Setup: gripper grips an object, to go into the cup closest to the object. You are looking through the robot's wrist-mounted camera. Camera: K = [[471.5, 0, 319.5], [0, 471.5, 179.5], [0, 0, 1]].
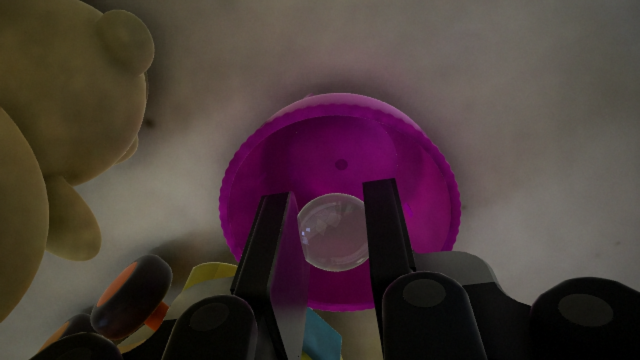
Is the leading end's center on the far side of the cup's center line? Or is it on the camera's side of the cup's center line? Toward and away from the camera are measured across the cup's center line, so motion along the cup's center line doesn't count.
camera's side

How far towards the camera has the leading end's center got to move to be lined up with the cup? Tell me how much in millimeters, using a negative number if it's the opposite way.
-0.8

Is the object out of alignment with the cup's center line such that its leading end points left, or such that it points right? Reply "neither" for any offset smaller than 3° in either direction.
neither

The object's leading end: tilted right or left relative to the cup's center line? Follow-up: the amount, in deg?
right, 1°

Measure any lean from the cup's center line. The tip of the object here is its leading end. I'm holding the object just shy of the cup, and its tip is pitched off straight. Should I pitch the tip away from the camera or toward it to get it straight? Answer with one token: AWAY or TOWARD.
TOWARD

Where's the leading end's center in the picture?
(336, 228)

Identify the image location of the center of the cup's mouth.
(337, 221)

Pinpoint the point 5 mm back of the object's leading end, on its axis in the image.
(335, 237)

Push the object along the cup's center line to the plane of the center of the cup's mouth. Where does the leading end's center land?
(337, 218)
